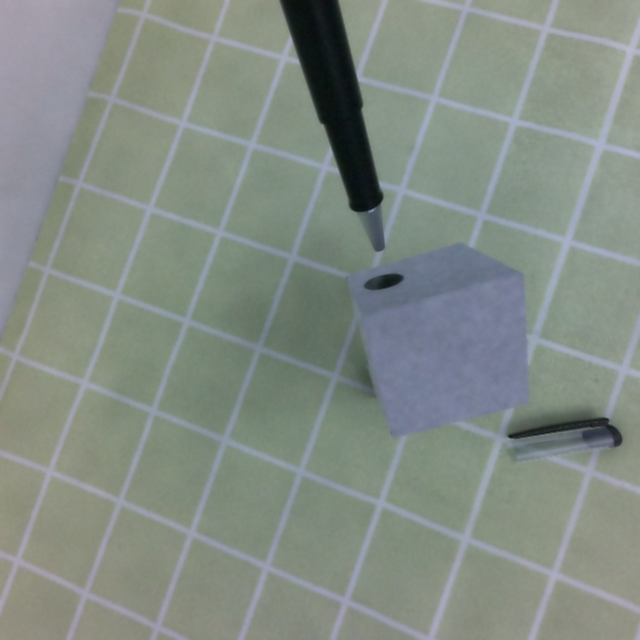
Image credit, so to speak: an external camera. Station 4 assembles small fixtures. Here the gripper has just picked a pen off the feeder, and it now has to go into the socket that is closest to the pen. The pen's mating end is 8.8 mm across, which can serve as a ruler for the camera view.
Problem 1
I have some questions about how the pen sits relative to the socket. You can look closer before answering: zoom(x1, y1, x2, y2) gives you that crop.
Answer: zoom(290, 150, 490, 350)
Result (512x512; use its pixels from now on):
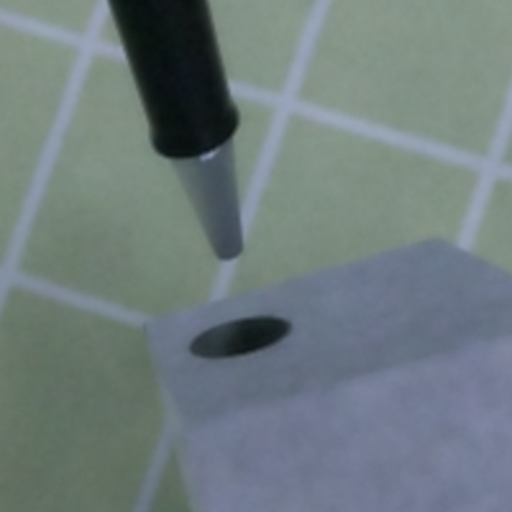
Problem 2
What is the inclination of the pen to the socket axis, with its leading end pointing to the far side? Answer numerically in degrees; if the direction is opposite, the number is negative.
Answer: 24
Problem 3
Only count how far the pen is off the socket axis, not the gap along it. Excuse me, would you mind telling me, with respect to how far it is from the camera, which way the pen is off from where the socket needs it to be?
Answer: Too far from the camera
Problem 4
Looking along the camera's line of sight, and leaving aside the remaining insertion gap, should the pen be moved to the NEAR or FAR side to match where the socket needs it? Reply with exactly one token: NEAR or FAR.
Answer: NEAR
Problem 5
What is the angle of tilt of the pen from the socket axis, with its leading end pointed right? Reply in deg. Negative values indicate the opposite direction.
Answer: 3
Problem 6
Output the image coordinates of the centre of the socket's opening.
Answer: (239, 336)
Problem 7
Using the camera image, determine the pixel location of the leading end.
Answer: (229, 251)
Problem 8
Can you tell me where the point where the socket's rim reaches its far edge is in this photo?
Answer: (236, 321)
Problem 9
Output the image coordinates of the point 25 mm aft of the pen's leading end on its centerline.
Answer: (168, 37)
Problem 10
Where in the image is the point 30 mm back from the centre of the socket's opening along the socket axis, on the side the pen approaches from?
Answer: (177, 49)
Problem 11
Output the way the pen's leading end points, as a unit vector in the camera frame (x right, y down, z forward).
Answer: [0.34, 0.60, 0.72]
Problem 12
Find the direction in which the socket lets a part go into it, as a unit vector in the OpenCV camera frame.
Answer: [0.27, 0.87, 0.40]
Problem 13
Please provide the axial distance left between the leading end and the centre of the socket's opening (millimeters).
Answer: 8.8 mm
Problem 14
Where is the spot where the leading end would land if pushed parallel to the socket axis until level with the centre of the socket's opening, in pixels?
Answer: (245, 327)
